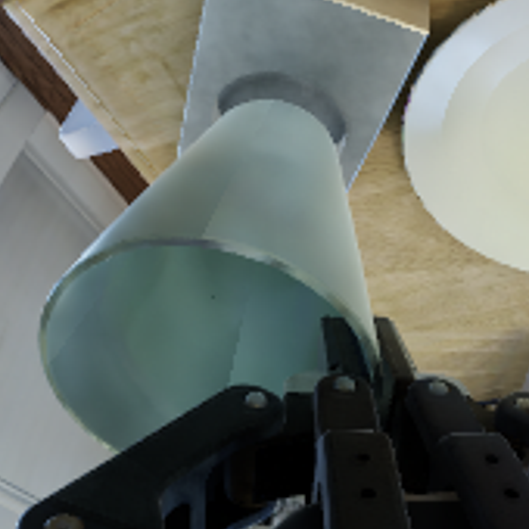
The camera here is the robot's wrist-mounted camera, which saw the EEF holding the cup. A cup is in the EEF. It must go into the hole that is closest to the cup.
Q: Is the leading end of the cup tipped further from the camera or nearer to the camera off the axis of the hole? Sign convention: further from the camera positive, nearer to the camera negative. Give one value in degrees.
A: +19
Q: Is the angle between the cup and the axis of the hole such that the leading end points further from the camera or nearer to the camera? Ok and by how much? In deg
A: Further, 19°
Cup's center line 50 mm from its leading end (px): (251, 224)
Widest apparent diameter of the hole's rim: 137 px
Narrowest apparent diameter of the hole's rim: 100 px
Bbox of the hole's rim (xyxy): [211, 72, 345, 175]
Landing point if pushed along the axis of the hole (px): (279, 129)
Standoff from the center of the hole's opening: 2.00 cm
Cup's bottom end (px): (270, 161)
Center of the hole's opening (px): (277, 127)
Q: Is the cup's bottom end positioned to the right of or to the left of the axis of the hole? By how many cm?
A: Right, 0.11 cm
